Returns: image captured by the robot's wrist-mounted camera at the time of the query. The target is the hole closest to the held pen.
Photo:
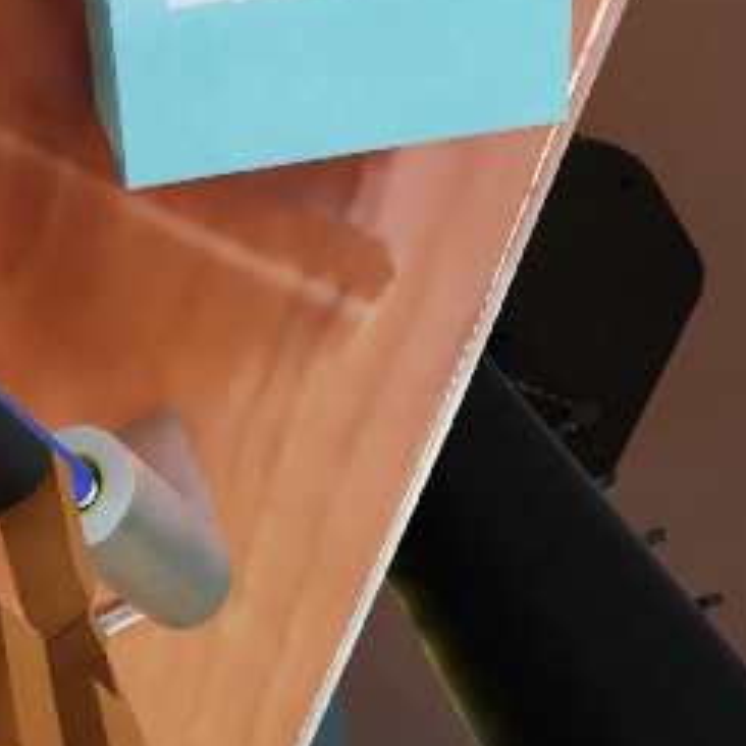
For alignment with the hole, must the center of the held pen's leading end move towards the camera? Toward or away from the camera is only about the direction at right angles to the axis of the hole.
no

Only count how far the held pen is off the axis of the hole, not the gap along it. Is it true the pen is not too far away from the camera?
Yes

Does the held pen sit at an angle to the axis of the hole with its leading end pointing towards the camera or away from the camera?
towards

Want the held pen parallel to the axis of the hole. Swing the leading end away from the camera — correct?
yes
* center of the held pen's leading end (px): (84, 492)
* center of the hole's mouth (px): (75, 483)
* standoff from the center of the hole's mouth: 3.4 mm
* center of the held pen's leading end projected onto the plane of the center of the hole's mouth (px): (91, 498)
